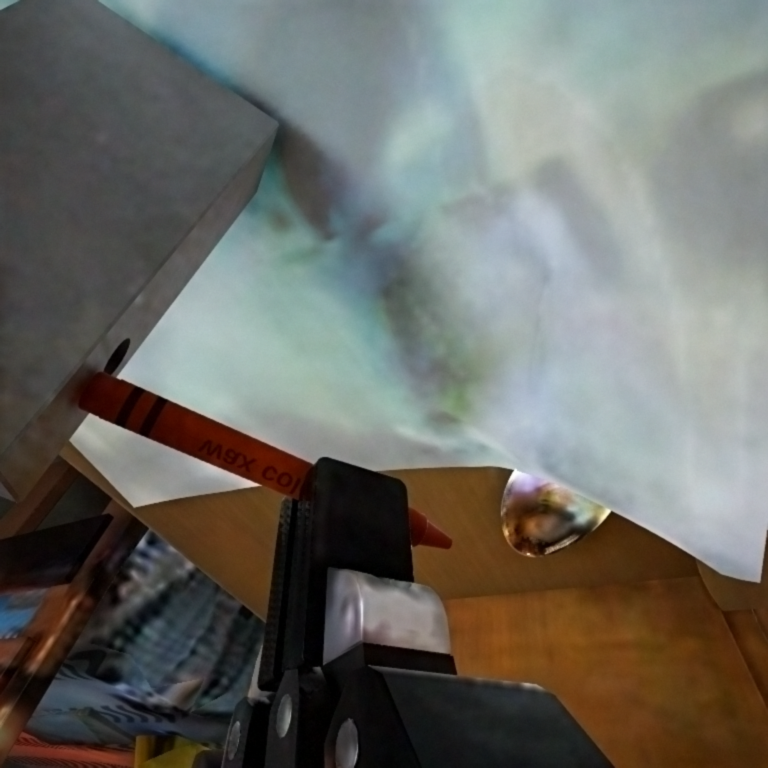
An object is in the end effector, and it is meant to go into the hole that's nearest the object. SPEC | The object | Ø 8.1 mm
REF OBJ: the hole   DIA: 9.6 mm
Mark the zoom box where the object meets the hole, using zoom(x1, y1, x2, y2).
zoom(0, 240, 310, 550)
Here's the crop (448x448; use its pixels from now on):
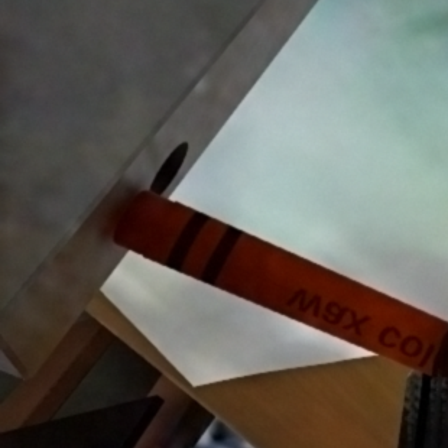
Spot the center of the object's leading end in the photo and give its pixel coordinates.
[128, 215]
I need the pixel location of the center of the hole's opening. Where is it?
[168, 171]
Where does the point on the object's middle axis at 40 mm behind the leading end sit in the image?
[412, 337]
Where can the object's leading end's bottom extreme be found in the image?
[112, 243]
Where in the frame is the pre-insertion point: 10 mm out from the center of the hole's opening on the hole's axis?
[236, 206]
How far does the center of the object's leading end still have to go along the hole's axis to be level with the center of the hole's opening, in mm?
0.4 mm
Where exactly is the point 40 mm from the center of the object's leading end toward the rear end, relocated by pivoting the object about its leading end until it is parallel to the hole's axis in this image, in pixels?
[409, 349]
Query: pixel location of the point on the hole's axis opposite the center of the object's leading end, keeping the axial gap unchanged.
[171, 173]
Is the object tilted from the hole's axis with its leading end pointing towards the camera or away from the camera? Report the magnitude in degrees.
towards, 2°
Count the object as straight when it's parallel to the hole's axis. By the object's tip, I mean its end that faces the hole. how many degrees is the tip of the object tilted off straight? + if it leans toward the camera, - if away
+2°
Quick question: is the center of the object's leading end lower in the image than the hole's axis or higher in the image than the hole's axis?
lower
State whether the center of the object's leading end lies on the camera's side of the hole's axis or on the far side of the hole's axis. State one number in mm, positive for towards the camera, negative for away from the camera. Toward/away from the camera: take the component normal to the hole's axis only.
+7.1
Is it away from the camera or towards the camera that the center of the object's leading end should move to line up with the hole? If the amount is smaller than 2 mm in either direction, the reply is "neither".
away
